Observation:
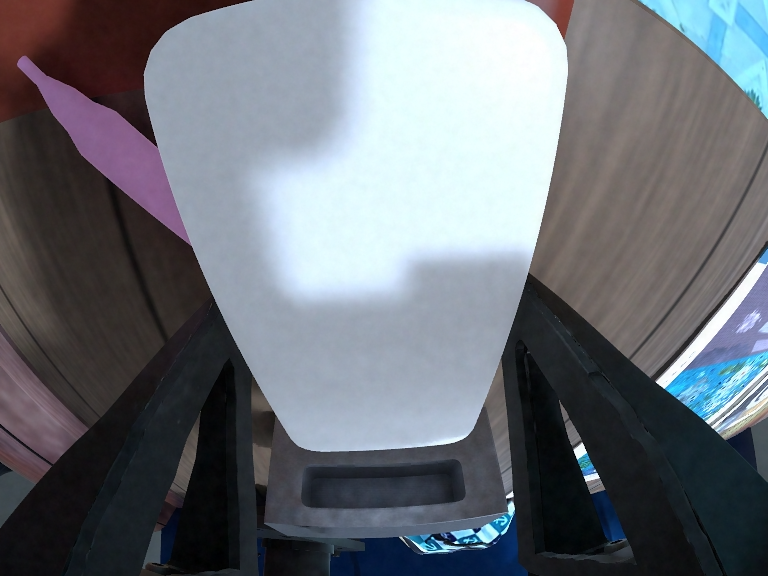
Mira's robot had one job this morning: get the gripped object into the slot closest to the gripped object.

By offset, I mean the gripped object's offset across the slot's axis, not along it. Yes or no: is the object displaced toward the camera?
No

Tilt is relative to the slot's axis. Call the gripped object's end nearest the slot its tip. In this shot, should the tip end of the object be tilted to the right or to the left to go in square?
It should be tilted to the left.

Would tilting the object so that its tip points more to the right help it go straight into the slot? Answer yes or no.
no

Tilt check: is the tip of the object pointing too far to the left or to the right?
right

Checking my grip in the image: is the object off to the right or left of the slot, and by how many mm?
Left, 1.8 mm
